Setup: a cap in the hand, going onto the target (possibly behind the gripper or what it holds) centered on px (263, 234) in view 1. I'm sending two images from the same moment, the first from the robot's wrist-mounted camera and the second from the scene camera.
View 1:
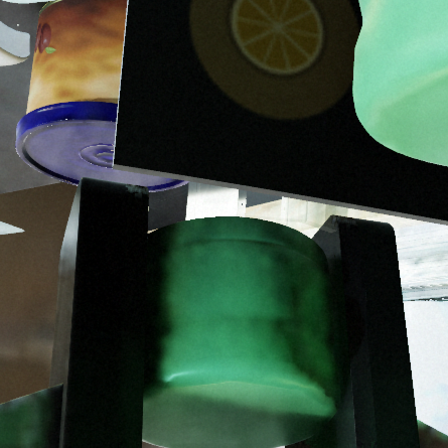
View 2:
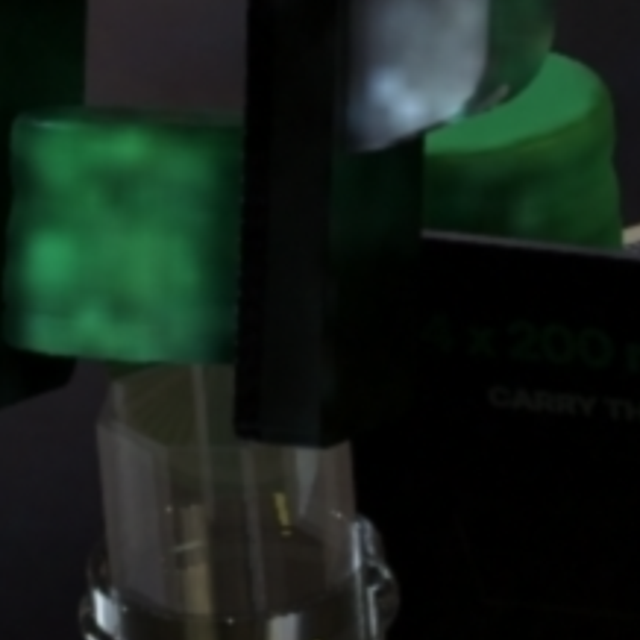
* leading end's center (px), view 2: [159, 349]
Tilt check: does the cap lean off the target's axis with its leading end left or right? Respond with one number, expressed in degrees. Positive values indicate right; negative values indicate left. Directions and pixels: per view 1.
-5
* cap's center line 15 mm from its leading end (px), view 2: [168, 161]
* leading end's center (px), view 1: [223, 270]
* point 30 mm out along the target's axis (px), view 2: [190, 55]
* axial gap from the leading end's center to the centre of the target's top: 5 mm
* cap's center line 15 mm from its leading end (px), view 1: [226, 389]
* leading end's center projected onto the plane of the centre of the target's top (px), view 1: [226, 231]
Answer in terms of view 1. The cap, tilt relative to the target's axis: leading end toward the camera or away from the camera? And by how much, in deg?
away, 20°
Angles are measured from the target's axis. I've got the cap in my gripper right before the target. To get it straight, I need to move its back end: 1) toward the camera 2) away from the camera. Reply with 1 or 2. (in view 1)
2
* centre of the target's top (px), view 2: [220, 401]
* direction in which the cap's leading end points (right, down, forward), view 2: [-0.04, 0.99, 0.13]
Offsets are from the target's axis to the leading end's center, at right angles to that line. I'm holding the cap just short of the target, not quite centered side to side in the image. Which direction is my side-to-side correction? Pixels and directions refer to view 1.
Rightward.
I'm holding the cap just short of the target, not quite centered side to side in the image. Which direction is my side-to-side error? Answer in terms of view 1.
Leftward.
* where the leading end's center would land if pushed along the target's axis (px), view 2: [164, 404]
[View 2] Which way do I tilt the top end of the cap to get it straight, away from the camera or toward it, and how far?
Toward the camera, 19 degrees
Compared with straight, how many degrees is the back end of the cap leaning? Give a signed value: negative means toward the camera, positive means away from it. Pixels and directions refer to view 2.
+19°
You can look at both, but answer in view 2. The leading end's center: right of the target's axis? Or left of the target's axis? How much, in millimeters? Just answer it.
left, 4 mm
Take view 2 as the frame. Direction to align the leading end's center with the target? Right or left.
right
